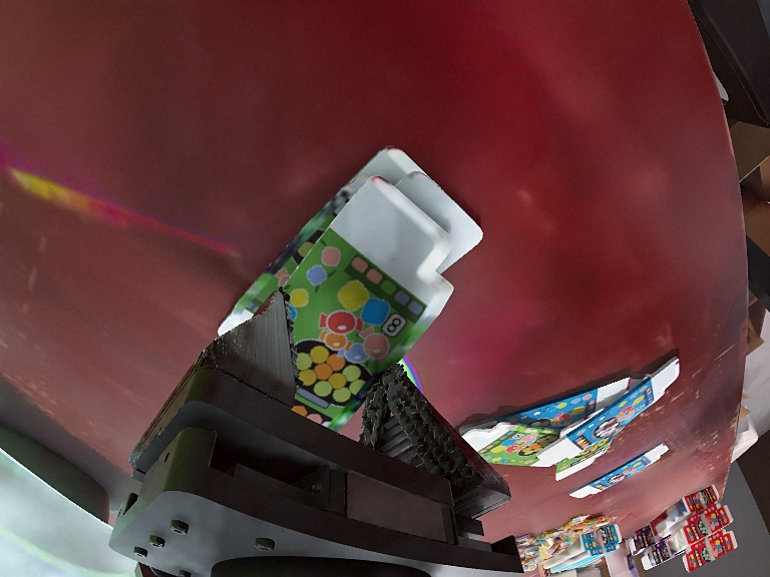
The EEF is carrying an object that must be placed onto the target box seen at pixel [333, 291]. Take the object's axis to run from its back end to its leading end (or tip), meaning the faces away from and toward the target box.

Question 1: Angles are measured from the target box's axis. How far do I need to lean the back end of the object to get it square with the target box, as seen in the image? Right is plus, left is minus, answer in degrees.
-9°
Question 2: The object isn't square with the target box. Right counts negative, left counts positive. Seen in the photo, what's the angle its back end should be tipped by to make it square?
9°
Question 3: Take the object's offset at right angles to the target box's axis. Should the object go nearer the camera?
Yes
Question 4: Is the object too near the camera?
No
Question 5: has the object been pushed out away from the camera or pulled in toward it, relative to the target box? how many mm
pushed out away from the camera, 6.4 mm
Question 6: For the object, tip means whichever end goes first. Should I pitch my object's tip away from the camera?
No.
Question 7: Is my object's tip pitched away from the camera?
Yes.
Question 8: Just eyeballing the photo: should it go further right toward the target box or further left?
It should go further right.
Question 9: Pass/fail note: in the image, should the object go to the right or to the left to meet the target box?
To the right
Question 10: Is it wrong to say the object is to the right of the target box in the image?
Yes
